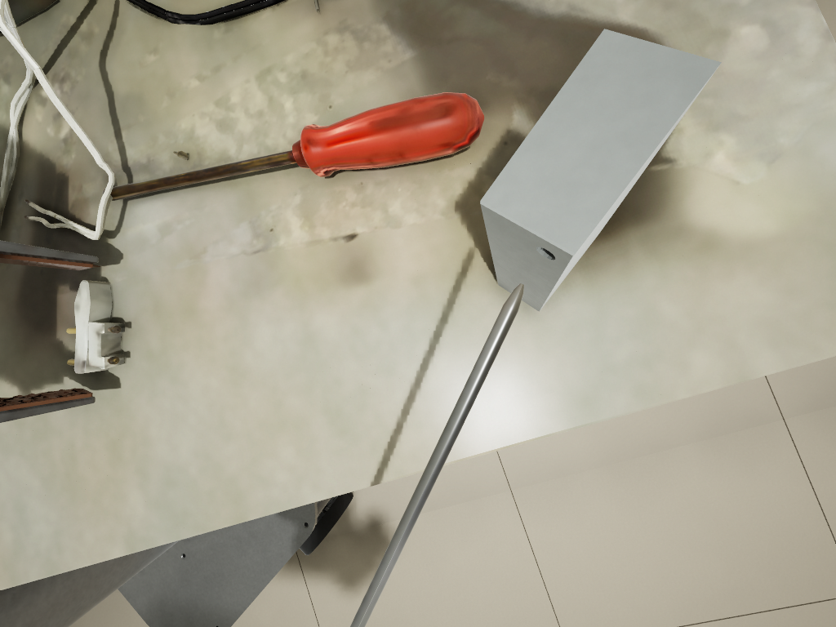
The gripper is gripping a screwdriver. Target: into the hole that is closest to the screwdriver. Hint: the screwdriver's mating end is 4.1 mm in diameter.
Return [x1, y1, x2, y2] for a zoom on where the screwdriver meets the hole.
[420, 230, 580, 390]
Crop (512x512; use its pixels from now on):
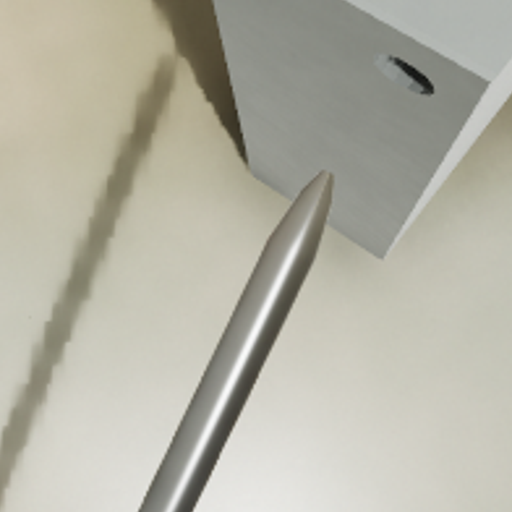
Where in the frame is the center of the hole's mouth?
[403, 74]
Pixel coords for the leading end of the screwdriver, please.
[328, 172]
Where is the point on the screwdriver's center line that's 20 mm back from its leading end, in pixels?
[219, 398]
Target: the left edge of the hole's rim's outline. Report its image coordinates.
[372, 55]
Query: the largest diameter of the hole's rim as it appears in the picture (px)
72 px
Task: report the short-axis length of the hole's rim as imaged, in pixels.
23 px
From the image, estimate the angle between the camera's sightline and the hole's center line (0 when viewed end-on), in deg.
72 degrees
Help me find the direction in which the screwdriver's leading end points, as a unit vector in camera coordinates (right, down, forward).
[0.38, -0.91, -0.18]
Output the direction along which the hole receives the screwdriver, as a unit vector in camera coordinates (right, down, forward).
[0.59, -0.81, -0.08]
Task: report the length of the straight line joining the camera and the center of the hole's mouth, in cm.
8.1 cm
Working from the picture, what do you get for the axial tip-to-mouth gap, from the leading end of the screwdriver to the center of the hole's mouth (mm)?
9.4 mm
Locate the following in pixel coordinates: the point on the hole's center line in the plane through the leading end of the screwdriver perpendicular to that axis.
[328, 173]
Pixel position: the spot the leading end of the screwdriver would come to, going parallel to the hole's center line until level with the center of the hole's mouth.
[402, 73]
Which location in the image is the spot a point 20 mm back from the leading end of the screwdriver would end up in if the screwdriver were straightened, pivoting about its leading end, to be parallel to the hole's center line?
[173, 376]
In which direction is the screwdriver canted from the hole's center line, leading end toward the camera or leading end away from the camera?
toward
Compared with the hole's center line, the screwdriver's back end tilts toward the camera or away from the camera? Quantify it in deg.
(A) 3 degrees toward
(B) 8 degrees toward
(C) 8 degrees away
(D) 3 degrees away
C
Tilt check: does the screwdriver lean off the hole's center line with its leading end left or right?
left
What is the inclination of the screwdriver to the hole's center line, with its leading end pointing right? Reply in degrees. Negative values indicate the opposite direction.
-11
